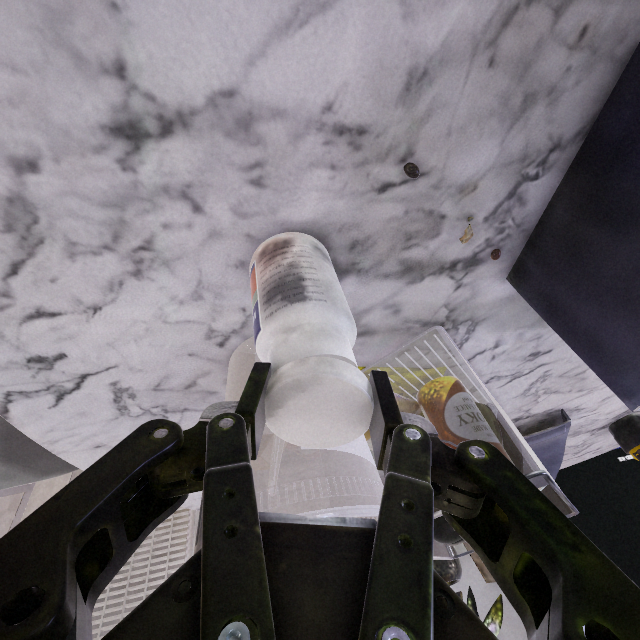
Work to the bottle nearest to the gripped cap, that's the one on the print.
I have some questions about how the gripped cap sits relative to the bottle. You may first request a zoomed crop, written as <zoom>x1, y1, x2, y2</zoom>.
<zoom>240, 300, 390, 450</zoom>
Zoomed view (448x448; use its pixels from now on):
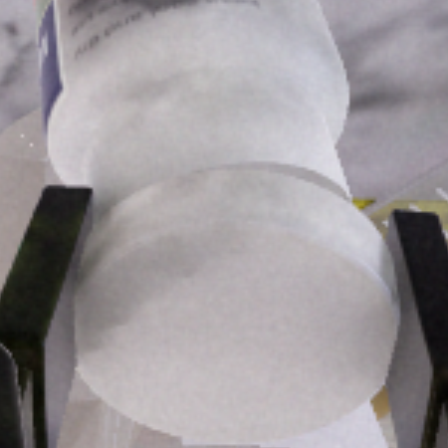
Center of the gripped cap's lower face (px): (235, 287)
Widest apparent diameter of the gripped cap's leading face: 318 px
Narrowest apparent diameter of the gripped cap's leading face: 221 px
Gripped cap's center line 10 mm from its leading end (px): (234, 342)
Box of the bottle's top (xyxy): [92, 162, 355, 323]
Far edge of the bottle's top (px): (242, 318)
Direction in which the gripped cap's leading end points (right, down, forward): [0.02, -0.57, 0.82]
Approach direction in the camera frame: [-0.19, -0.69, 0.70]
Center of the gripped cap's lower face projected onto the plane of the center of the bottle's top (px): (226, 247)
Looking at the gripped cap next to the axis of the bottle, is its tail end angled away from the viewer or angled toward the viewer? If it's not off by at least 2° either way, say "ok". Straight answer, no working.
Toward
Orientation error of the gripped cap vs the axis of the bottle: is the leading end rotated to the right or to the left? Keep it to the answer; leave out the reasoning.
Right
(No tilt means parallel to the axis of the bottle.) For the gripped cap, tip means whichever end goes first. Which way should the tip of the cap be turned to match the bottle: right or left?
Left
